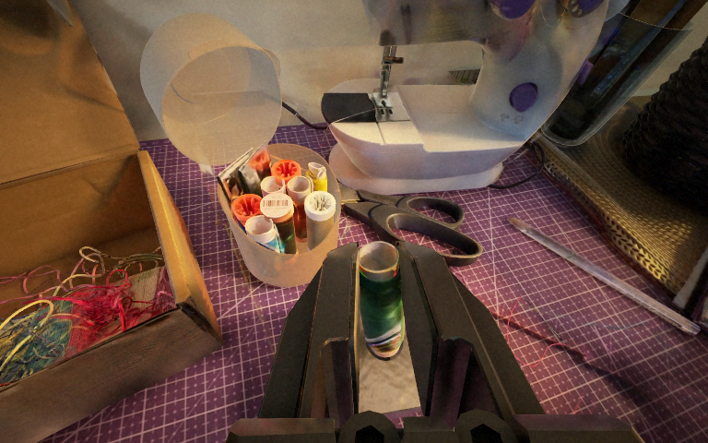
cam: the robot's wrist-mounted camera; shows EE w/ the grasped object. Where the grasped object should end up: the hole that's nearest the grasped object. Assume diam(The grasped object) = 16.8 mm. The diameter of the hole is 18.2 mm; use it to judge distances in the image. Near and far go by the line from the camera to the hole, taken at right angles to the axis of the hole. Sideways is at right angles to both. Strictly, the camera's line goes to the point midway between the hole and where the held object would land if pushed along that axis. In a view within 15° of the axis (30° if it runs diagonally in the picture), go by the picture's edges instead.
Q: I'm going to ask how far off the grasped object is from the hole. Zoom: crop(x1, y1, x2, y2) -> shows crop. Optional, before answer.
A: crop(310, 250, 470, 410)
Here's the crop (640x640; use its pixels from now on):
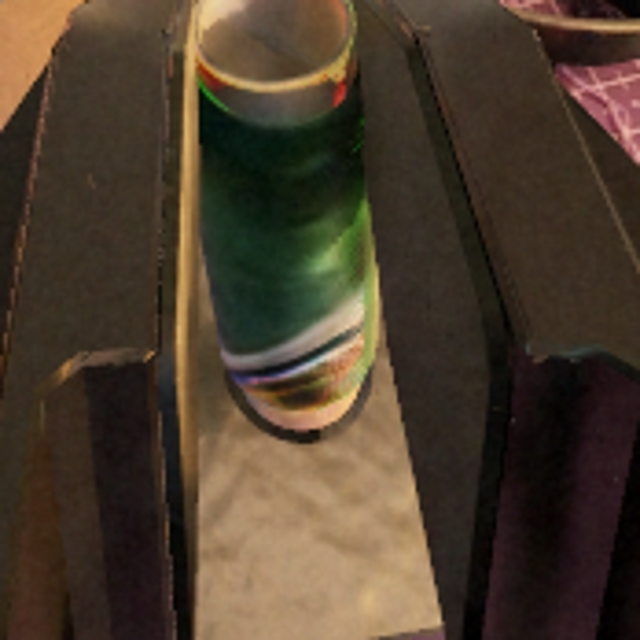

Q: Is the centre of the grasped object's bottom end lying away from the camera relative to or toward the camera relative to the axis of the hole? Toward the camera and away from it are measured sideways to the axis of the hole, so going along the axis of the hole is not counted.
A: toward

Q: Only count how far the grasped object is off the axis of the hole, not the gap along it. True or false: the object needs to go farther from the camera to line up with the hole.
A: True

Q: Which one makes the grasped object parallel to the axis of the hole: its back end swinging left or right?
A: right

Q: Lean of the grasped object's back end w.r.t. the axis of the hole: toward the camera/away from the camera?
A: away
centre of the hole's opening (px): [297, 360]
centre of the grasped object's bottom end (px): [300, 370]
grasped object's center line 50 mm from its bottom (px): [275, 71]
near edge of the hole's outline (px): [257, 428]
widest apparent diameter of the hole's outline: 163 px
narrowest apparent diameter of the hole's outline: 147 px
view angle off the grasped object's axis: 27°
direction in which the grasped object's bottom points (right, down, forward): [0.11, 0.75, 0.65]
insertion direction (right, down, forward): [-0.09, 0.60, 0.79]
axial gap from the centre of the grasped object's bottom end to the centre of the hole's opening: 10.4 mm
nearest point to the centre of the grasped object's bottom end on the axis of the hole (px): [313, 333]
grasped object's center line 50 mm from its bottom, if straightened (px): [412, 183]
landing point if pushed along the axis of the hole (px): [284, 396]
